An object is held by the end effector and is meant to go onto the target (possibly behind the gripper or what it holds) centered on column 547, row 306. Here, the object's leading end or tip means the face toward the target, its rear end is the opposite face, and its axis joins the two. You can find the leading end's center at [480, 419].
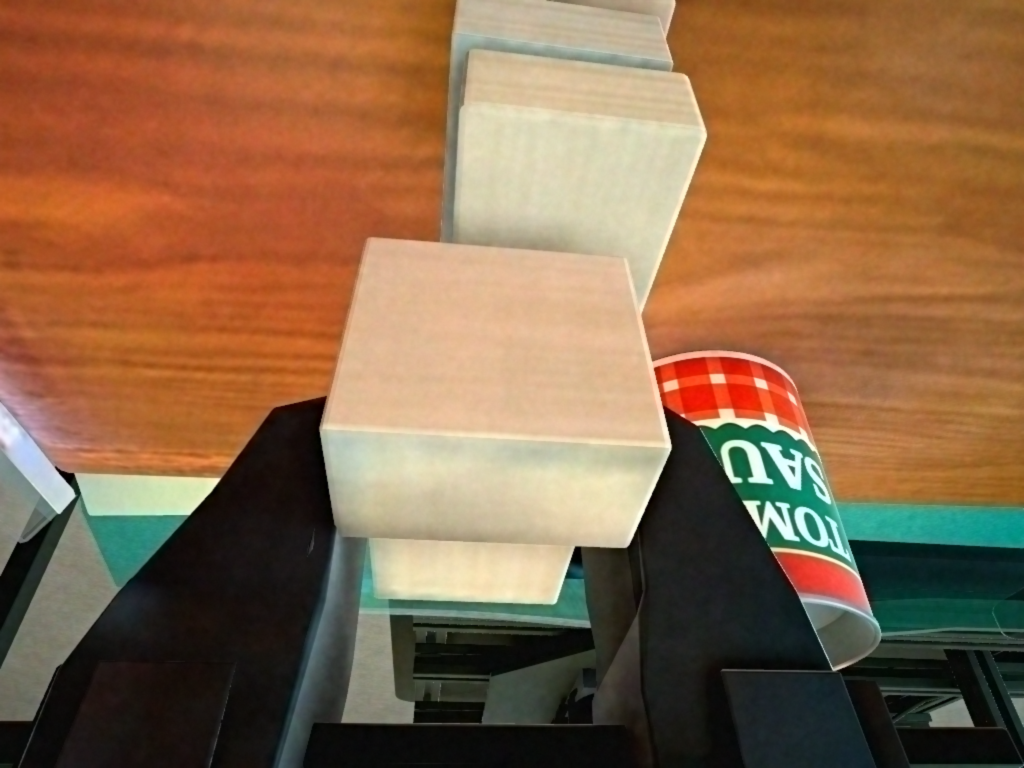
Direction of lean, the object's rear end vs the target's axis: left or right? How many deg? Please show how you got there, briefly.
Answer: Leading end at [480, 419]
20 mm back along its center line: [477, 542]
If it were straight, that would be at [476, 549]
The difference has a component of 1.8 px right
At about 8.06 px/mm, that's 1.8 / 8.06 = 0.2 mm
Its rear end leans asin(0.2 / 20) = 1° that way, so its leading end points left
Answer: 1° right
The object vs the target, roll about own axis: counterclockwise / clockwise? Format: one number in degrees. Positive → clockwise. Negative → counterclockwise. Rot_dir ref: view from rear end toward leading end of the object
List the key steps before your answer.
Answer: Across its leading end, its midline runs from [376, 413] to [582, 425]
Matched to the target, that would run from [376, 413] to [581, 426]
So it's rolled about 1° counterclockwise
Answer: -1
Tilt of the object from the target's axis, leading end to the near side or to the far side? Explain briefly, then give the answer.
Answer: Leading end at [480, 419]
20 mm back along its center line: [477, 542]
If it were straight, that would be at [476, 549]
The difference has a component of 6.3 px to the near side
At about 3.59 px/mm, that's 6.3 / 3.59 = 1.8 mm
Its rear end leans asin(1.8 / 20) = 5° that way, so its leading end points to the far side
Answer: Far side
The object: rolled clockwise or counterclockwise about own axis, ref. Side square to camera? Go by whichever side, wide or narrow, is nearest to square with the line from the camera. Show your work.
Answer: Across its leading end, its midline runs from [376, 413] to [582, 425]
Square to the camera, that would run from [376, 417] to [582, 421]
So it's rolled about 3° clockwise
Answer: Clockwise
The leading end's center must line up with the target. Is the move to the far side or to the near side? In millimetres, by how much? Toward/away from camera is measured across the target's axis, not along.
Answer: 6.6 mm to the near side
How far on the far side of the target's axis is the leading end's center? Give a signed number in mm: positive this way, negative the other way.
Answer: 6.6
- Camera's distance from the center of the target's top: 10.2 cm
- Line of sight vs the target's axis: 44°
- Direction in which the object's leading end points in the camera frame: [-0.02, -0.72, 0.70]
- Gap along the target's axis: 16.2 mm
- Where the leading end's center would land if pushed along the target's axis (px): [483, 337]
